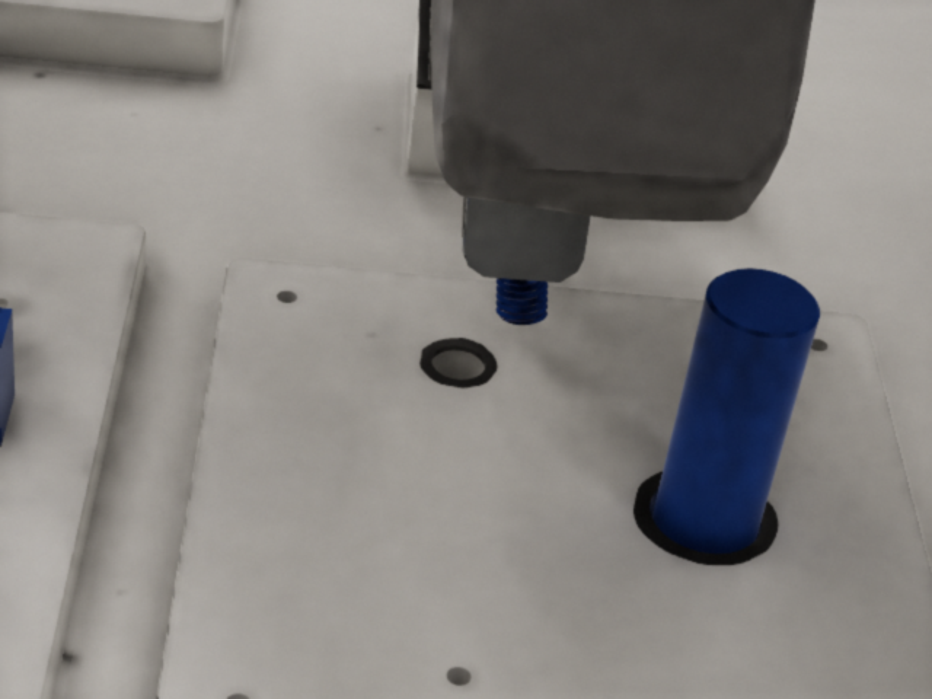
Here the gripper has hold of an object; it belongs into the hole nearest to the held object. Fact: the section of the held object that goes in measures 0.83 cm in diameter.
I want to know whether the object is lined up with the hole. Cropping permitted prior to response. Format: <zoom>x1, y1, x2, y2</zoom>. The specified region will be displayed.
<zoom>350, 160, 600, 410</zoom>
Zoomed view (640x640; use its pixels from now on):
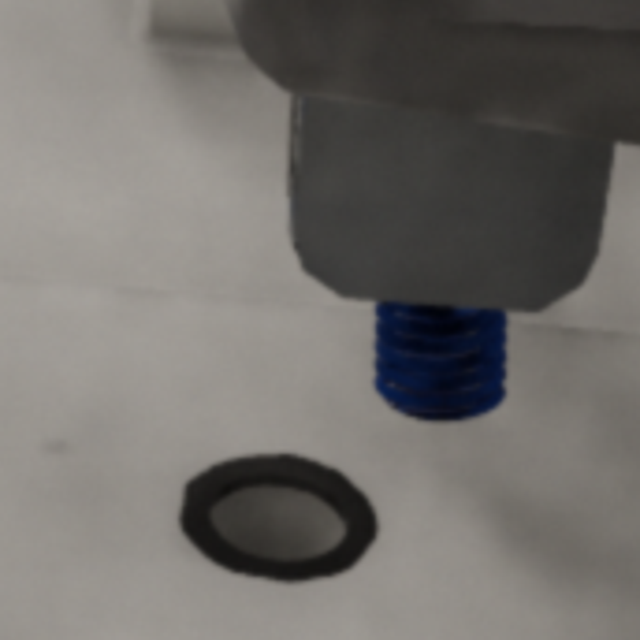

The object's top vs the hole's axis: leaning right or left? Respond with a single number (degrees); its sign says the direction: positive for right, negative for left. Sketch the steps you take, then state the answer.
Bottom at (439, 391)
10 mm back along its center line: (440, 249)
If it were straight, that would be at (460, 261)
The difference has a component of 21.9 px left
At about 16.23 px/mm, that's 21.9 / 16.23 = 1.3 mm
Its top leans asin(1.3 / 10) = 7° that way, so its bottom points right
Answer: -7

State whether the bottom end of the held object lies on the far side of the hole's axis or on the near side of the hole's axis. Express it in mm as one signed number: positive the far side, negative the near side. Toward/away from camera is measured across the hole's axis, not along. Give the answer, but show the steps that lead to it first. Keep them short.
Bottom at (439, 391), hole at (278, 517)
Gap along the axis ≈ 10.1 mm
Pushed straight in, it lands at (419, 517)
Its miss has a component of 20.8 px to the far side
Scale that way ≈ 9.61 px/mm
Offset = 20.8 / 9.61 = 2.2 mm
Answer: 2.2
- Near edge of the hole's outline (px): (271, 559)
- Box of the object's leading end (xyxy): [373, 359, 506, 423]
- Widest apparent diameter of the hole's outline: 139 px
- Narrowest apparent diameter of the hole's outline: 84 px
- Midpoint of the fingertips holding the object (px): (420, 170)
